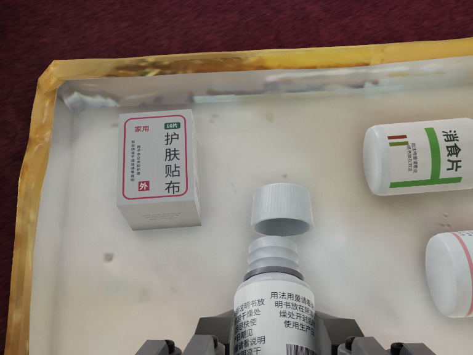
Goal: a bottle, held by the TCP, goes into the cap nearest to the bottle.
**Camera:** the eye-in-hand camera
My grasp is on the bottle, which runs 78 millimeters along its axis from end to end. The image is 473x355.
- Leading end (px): [272, 248]
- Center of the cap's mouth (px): [282, 227]
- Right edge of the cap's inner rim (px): [310, 227]
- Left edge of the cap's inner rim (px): [253, 227]
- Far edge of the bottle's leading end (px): [273, 260]
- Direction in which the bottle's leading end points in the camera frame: [0.02, -0.79, 0.62]
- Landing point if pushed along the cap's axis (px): [272, 227]
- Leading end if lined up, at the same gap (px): [282, 248]
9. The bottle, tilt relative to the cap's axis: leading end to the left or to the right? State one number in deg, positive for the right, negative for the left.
-1
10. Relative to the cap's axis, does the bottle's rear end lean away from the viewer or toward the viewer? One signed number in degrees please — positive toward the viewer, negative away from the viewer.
14
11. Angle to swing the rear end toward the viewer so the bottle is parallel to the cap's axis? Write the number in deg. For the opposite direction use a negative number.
-14
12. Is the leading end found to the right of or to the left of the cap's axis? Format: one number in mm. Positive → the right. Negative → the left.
-4
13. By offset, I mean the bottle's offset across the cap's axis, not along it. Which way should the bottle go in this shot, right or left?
It should go right.
